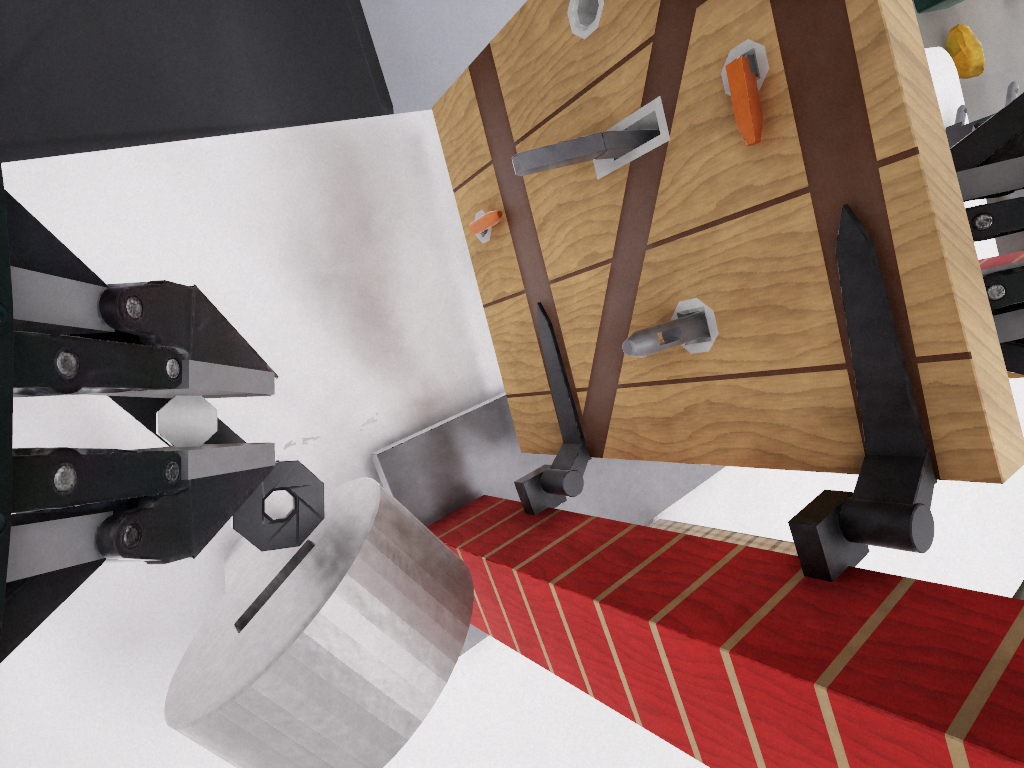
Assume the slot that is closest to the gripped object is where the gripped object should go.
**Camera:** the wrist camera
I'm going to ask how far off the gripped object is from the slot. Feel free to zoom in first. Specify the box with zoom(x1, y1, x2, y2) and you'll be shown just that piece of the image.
zoom(130, 310, 540, 720)
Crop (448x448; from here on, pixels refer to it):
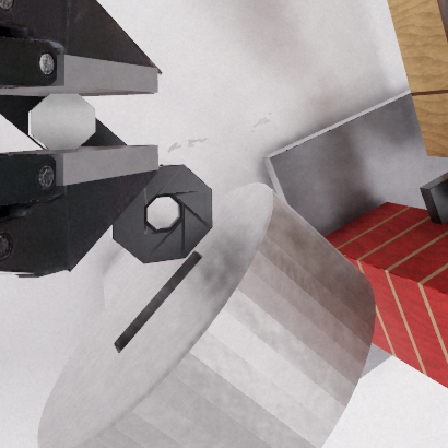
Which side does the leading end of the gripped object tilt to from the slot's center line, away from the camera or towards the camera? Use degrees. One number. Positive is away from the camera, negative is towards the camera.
0
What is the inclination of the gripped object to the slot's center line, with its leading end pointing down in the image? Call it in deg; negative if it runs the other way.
0
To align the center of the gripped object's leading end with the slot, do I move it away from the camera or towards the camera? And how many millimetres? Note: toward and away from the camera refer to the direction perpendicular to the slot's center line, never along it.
Away, 3 mm
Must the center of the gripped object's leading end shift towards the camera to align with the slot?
No
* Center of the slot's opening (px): (158, 299)
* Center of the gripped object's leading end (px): (197, 241)
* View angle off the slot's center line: 73 degrees
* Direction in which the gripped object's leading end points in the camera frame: [0.62, 0.71, 0.33]
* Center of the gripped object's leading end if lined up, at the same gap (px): (149, 291)
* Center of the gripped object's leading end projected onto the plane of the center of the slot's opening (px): (206, 249)
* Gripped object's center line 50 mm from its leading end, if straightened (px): (53, 121)
